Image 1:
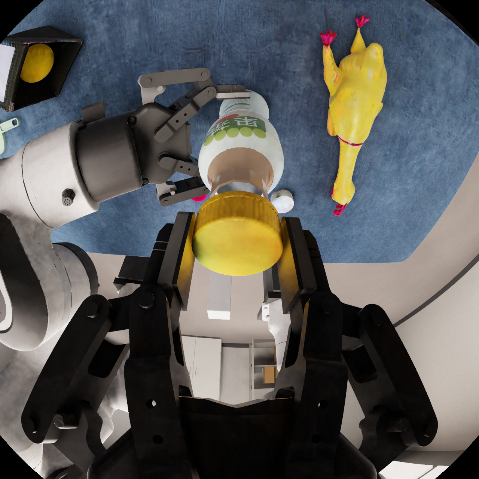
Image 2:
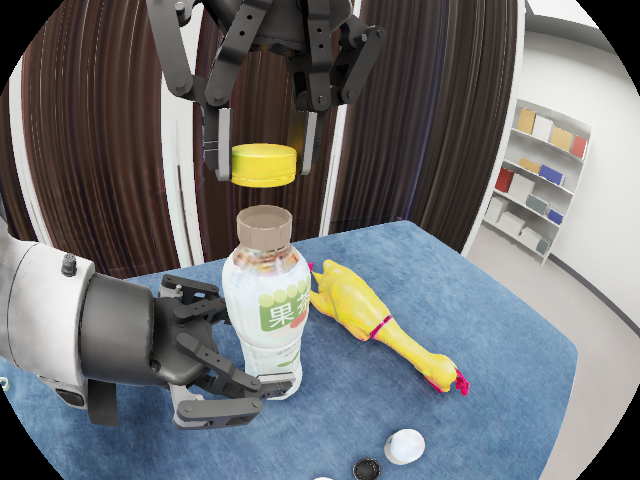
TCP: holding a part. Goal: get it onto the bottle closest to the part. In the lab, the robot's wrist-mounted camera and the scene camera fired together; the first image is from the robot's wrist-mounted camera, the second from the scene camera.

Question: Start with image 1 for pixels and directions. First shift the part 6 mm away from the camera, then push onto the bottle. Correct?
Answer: Yes. It's already straight, so go ahead.
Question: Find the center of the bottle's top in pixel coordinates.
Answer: (238, 204)
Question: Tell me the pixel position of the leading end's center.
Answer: (237, 224)
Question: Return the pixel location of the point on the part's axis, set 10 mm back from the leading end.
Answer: (237, 240)
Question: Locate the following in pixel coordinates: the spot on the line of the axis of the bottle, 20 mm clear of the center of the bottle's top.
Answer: (238, 229)
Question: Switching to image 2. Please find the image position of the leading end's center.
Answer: (261, 176)
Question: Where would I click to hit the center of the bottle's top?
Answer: (264, 216)
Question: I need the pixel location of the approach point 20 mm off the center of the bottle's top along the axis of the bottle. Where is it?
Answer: (265, 184)
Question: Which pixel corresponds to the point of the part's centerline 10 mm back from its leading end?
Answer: (261, 160)
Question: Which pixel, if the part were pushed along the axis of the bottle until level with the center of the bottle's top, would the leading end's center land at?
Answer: (260, 211)
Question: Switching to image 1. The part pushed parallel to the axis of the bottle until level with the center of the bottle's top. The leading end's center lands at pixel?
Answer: (238, 195)
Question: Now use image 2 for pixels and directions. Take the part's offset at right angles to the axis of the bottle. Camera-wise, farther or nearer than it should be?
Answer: Farther
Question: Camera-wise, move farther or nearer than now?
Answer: Nearer
